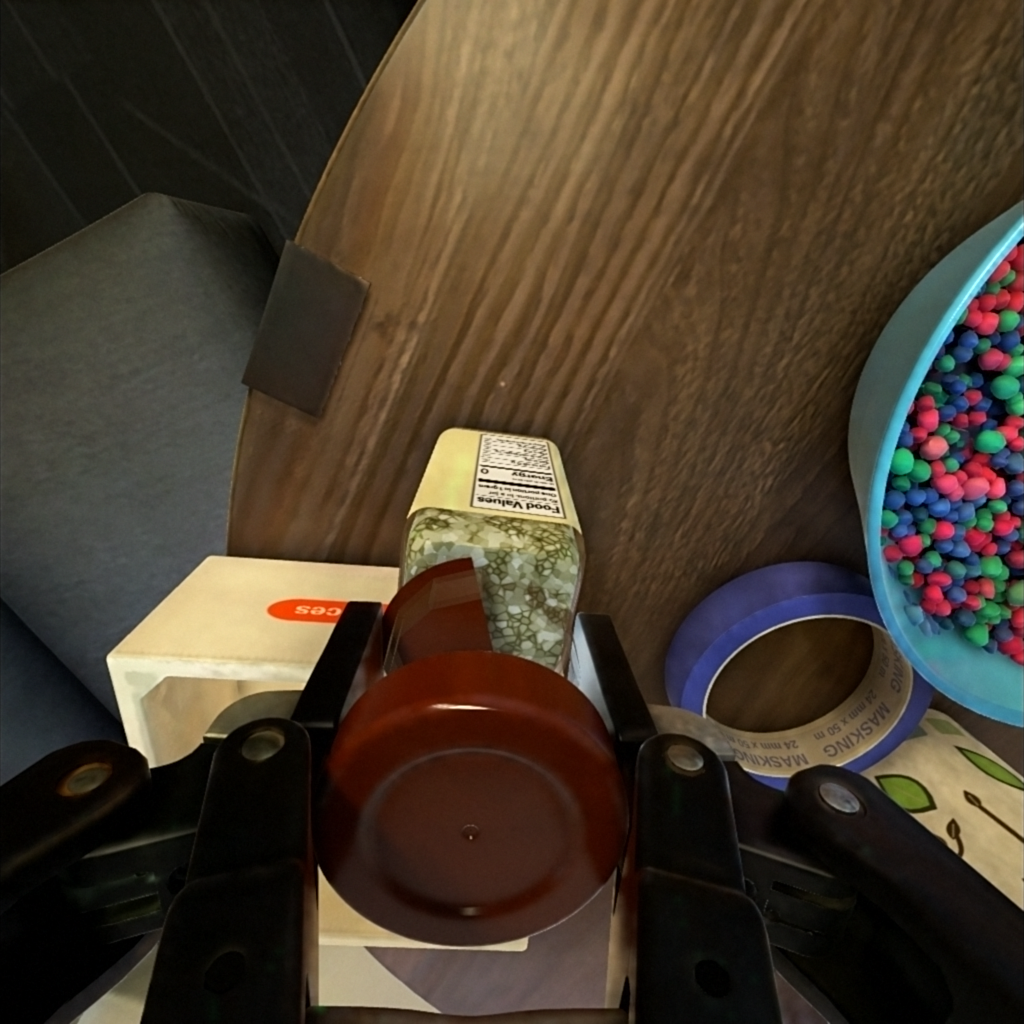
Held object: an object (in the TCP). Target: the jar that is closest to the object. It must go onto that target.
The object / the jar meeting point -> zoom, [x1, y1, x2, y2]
[260, 500, 750, 990]
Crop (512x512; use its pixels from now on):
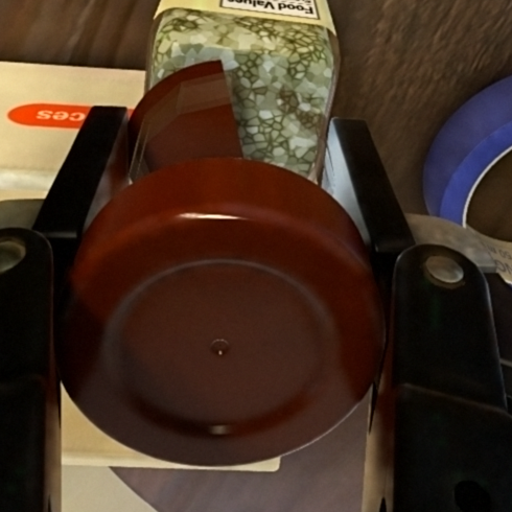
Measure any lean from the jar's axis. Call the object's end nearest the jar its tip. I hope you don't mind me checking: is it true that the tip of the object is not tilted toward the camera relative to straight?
Yes
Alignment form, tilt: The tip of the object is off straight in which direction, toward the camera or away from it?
The tip is off straight by 6° away from the camera.
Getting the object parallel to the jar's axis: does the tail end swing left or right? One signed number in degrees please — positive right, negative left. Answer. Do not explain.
-1
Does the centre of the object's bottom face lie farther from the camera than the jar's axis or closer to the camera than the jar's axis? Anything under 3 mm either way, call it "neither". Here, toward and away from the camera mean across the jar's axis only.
neither
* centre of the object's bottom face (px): [222, 284]
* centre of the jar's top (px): [231, 186]
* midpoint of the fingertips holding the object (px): [227, 147]
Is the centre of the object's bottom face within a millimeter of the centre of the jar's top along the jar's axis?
no
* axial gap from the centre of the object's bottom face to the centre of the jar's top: 22 mm
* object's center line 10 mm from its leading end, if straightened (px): [218, 345]
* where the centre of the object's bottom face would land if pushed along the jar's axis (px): [228, 184]
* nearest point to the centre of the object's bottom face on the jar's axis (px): [225, 286]
